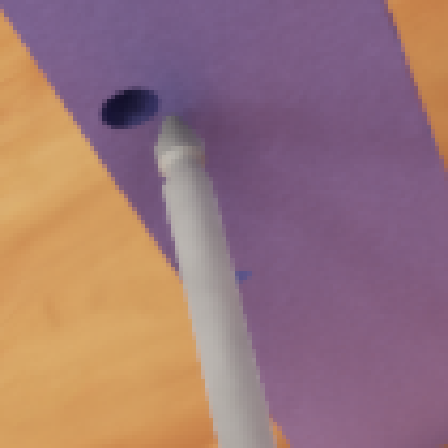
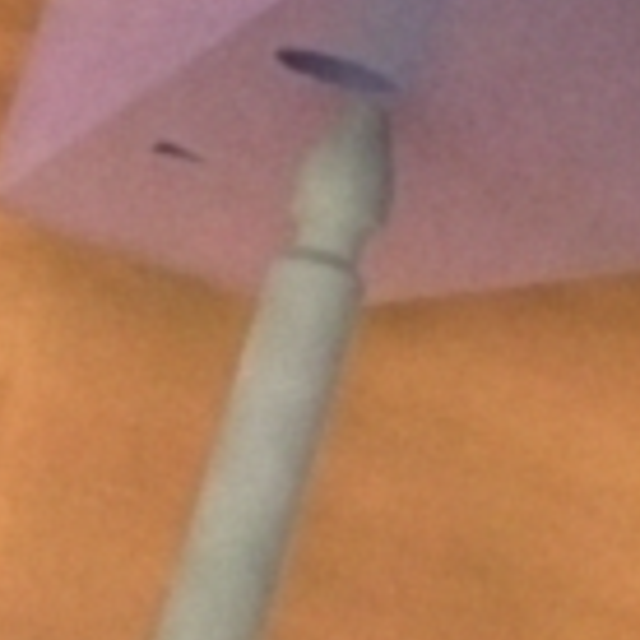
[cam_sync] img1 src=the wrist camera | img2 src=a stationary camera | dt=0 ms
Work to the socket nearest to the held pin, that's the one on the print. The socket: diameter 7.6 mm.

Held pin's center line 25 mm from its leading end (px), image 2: (256, 484)
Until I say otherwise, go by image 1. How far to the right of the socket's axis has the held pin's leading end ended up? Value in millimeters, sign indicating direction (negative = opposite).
4.7
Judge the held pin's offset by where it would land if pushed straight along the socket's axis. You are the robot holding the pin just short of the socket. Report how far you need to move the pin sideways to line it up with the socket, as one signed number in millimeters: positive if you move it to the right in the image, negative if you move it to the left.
-4.7 mm
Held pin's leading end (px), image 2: (370, 105)
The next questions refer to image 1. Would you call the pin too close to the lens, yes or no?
No
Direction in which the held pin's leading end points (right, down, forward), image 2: [0.31, -0.92, 0.22]
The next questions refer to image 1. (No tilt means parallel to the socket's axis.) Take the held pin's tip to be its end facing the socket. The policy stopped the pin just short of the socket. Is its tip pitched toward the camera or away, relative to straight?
Its tip is pitched away from the camera.
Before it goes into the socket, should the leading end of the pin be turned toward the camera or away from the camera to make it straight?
toward
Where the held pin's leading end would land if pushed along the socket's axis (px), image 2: (371, 103)
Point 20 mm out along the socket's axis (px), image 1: (166, 238)
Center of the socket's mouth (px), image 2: (335, 71)
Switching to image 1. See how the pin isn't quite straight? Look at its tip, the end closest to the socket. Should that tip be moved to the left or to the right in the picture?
Left
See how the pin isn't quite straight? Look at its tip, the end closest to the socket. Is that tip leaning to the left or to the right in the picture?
Right
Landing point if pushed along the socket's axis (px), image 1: (172, 118)
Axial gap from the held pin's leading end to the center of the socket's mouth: 0.2 mm
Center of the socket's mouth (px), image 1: (130, 108)
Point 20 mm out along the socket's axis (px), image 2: (236, 388)
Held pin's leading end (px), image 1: (172, 120)
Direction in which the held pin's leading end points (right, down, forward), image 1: [-0.11, -0.72, 0.68]
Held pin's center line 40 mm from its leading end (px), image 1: (230, 375)
